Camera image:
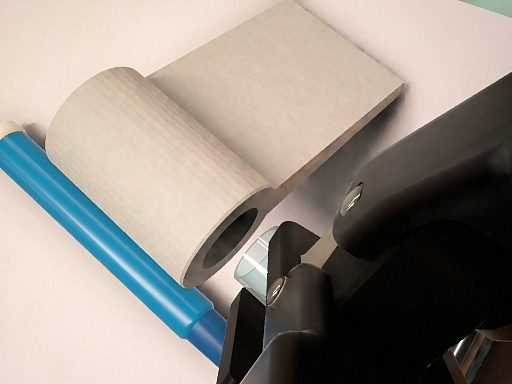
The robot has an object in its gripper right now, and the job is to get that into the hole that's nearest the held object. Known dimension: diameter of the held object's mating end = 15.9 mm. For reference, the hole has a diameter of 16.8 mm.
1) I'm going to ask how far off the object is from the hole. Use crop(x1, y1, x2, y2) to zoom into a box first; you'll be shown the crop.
crop(150, 170, 290, 310)
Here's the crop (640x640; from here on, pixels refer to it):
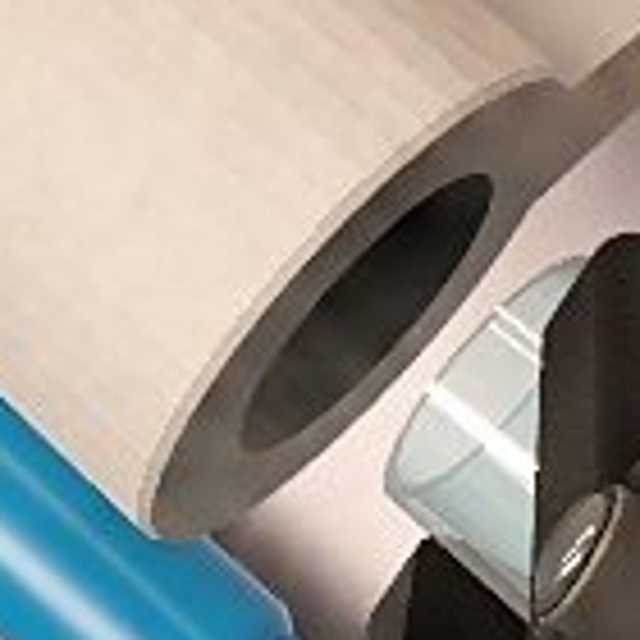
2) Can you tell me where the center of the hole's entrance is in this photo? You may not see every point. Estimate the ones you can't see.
x=368, y=313
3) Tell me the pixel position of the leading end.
x=492, y=379
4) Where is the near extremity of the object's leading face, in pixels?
x=458, y=347
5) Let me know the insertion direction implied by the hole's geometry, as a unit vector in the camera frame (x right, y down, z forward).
[-0.73, -0.63, 0.26]
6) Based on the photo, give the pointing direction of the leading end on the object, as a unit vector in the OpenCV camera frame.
[-0.73, -0.59, 0.34]
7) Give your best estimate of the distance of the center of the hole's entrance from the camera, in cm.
12.8 cm
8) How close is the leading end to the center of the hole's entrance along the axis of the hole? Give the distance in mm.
4.2 mm
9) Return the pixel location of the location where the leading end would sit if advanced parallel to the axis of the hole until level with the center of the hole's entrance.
x=430, y=323
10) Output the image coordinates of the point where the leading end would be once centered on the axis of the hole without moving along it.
x=435, y=373
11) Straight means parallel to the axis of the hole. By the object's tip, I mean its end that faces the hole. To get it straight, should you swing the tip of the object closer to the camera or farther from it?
closer
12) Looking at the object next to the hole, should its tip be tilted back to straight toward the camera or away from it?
Its tip should be tilted back toward the camera.
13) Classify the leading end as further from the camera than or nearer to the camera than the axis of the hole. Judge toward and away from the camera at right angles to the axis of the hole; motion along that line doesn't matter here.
further
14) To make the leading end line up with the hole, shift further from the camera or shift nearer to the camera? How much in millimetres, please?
11.0 mm nearer
